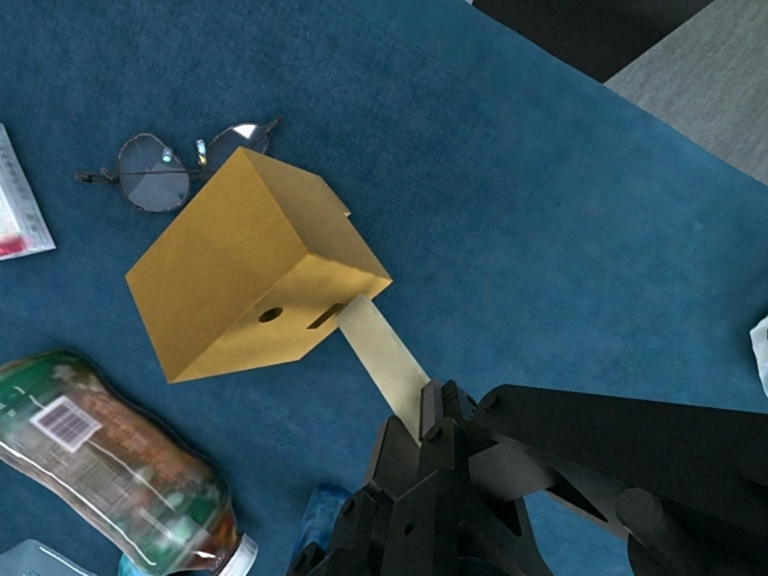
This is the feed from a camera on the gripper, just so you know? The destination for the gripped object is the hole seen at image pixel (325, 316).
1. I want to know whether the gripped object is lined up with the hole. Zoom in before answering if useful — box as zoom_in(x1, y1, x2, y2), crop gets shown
zoom_in(260, 240, 450, 430)
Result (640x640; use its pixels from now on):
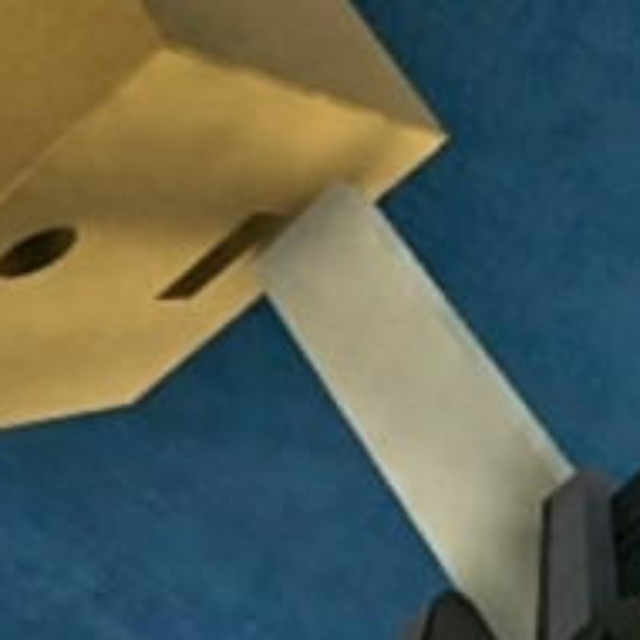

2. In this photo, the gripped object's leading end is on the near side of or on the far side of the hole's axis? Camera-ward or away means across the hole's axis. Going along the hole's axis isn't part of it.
Far side

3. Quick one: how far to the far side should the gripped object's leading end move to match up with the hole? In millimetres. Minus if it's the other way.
-5

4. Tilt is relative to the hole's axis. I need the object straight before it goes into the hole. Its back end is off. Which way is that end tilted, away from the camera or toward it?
Toward the camera.

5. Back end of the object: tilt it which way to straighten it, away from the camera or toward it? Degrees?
Away from the camera, 10°

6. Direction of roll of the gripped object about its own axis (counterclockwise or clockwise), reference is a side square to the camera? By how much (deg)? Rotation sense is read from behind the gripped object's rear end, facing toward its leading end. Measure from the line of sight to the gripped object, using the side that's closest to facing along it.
21 deg counterclockwise

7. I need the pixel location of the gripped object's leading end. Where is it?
[306, 227]

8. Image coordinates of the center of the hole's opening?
[221, 257]

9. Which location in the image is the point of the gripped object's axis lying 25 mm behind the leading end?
[399, 360]

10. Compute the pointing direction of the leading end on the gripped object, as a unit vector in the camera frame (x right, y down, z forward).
[-0.55, -0.70, 0.45]

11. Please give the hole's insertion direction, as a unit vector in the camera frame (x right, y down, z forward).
[-0.55, -0.78, 0.30]

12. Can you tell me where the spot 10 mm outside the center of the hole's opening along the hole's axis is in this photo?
[257, 314]

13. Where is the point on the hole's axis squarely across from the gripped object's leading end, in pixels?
[227, 265]

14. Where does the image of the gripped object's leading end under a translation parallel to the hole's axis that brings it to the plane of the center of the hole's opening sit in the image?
[301, 219]
